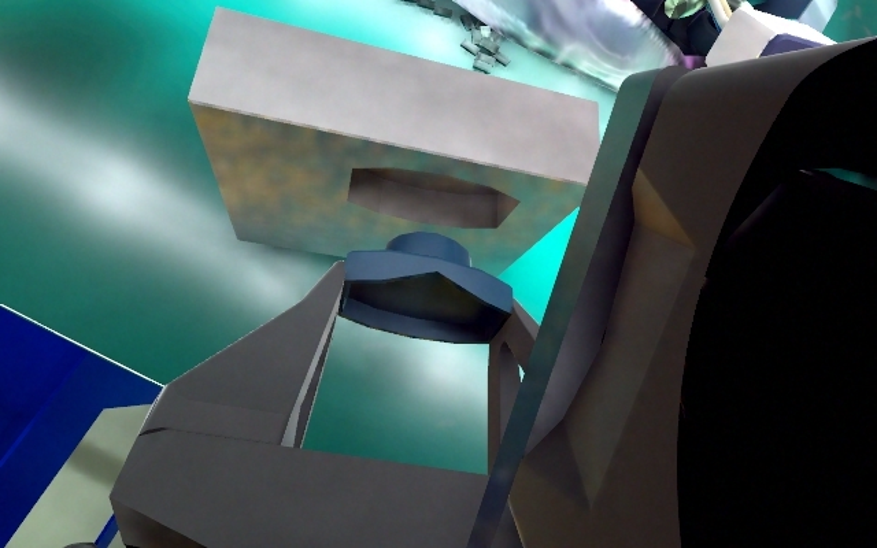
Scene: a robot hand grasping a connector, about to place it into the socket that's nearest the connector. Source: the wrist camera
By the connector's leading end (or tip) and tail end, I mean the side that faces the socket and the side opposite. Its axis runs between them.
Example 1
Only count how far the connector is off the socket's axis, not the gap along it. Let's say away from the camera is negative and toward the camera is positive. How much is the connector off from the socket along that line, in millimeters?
-2 mm
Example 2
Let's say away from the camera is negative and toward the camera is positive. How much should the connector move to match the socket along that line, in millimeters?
+2 mm
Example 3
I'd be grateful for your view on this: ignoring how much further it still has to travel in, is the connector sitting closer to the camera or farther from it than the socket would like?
farther
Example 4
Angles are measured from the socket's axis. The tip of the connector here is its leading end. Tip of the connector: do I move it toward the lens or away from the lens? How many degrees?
Toward the lens, 16°
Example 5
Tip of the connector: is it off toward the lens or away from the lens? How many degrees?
Away from the lens, 16°
